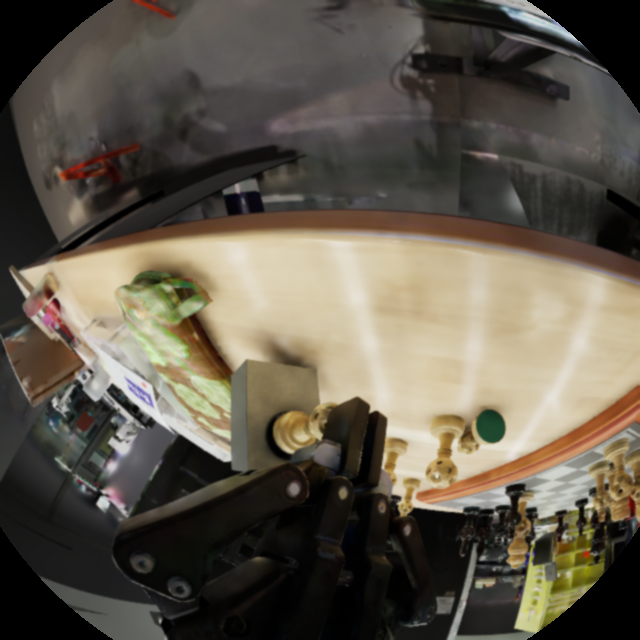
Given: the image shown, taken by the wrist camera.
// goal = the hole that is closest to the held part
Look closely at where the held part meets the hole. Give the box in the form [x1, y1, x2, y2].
[230, 390, 330, 490]
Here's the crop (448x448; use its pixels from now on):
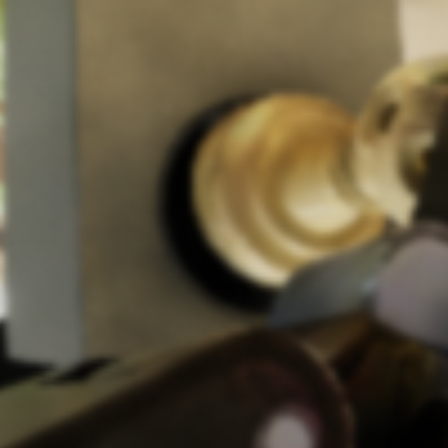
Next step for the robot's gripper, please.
Shift the held part 0.0018 m toward the bottom of the picture and 0.0017 m nearer to the camera. Then guide it straight in.
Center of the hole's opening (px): (266, 208)
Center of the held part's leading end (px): (281, 193)
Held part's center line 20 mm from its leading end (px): (351, 174)
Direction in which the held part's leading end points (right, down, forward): [-0.56, 0.47, 0.68]
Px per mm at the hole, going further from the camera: 5.9
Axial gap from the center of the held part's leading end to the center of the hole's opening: 0.0025 m
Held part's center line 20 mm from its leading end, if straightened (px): (349, 176)
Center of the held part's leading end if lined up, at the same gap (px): (274, 207)
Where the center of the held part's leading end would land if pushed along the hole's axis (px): (273, 195)
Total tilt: 2 degrees
